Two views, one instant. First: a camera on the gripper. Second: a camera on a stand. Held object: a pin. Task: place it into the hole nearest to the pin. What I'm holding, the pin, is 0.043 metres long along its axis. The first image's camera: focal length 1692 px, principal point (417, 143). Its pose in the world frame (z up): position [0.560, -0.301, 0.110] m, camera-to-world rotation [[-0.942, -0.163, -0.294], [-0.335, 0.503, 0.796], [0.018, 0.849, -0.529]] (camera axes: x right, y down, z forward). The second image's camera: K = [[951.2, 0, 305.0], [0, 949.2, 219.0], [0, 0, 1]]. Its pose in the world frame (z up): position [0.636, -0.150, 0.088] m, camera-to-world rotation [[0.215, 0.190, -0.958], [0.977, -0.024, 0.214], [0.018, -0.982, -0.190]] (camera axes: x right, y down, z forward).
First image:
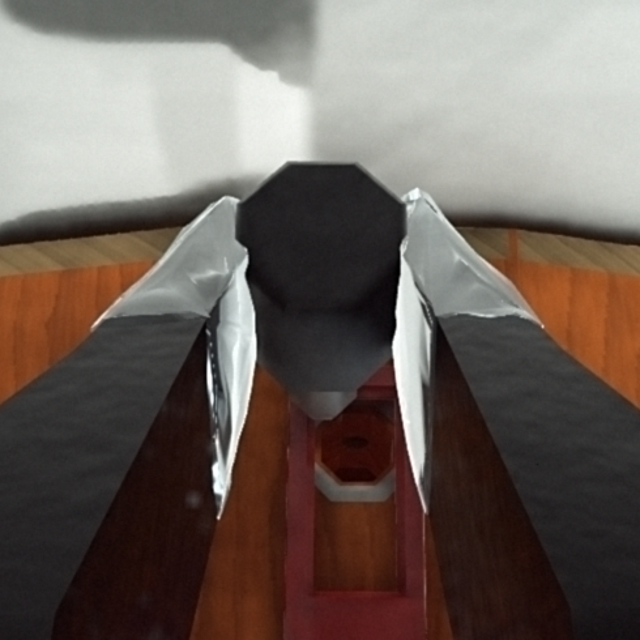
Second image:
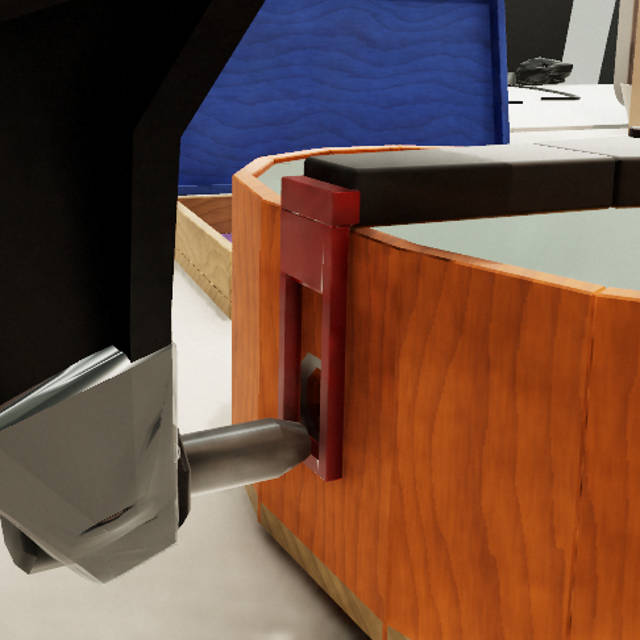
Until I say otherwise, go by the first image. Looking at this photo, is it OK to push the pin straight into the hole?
No. Shift the pin 4.4 mm to the right and 10.3 mm toward the viewer. Then push it straight in.
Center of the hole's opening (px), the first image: (356, 488)
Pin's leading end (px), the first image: (322, 400)
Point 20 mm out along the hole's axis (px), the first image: (360, 421)
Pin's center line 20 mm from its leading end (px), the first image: (322, 328)
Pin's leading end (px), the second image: (303, 441)
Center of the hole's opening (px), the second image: (302, 364)
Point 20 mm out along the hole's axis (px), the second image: (177, 386)
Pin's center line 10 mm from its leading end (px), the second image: (242, 453)
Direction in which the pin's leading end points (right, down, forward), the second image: [0.87, -0.07, 0.49]
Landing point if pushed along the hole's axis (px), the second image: (314, 438)
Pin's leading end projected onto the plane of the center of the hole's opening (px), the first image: (322, 406)
